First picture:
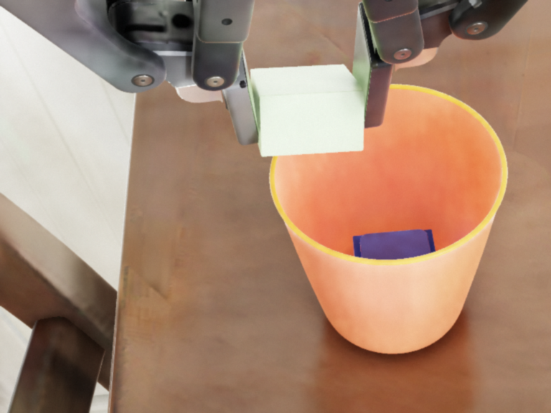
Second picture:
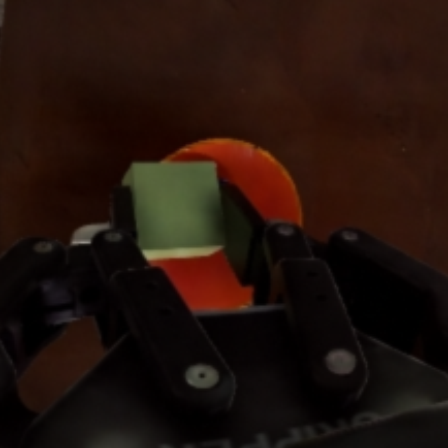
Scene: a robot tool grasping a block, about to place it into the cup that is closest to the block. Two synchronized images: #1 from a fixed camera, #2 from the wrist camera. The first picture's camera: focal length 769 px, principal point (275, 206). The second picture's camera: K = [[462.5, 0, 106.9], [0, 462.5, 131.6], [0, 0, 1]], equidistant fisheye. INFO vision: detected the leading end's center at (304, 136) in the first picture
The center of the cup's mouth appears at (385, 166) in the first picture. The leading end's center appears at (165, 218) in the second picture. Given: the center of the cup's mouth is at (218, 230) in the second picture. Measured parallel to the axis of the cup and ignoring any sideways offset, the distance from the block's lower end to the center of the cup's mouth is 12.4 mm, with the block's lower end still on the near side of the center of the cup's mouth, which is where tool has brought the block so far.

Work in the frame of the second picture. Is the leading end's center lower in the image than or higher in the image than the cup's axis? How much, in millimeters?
Higher, 8.1 mm
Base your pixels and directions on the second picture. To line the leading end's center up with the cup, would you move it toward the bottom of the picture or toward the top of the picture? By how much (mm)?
Down, 8.1 mm
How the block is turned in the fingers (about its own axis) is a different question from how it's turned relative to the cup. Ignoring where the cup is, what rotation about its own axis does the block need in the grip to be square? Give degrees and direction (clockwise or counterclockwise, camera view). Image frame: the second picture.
3.6° clockwise
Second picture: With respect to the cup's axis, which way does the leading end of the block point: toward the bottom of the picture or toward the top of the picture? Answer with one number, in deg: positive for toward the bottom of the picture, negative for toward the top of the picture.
26.5
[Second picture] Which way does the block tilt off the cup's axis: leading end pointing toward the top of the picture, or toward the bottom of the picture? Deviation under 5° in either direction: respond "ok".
Down
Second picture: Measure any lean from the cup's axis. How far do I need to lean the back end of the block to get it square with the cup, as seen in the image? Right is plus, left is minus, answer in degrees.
-9.5°
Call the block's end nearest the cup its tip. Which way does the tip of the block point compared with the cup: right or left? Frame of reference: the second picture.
Left
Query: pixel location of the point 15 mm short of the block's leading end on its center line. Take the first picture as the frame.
(304, 91)
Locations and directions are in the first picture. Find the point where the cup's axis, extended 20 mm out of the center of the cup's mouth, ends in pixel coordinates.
(383, 124)
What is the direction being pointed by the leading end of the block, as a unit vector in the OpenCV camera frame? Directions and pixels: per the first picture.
[0.02, 0.91, 0.42]
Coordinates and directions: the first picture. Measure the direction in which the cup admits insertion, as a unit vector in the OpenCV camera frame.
[0.15, 0.60, 0.78]
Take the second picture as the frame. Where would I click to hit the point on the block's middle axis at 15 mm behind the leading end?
(176, 207)
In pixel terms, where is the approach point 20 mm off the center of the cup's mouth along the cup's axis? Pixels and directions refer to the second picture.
(230, 241)
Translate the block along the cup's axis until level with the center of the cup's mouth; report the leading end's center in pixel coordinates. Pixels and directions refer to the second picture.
(161, 212)
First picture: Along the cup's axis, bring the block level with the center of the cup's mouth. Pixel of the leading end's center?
(309, 161)
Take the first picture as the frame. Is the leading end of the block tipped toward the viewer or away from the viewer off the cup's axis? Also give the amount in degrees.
Toward, 27.6°
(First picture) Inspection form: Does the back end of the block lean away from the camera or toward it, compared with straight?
The back end leans 27.6° away from the camera.
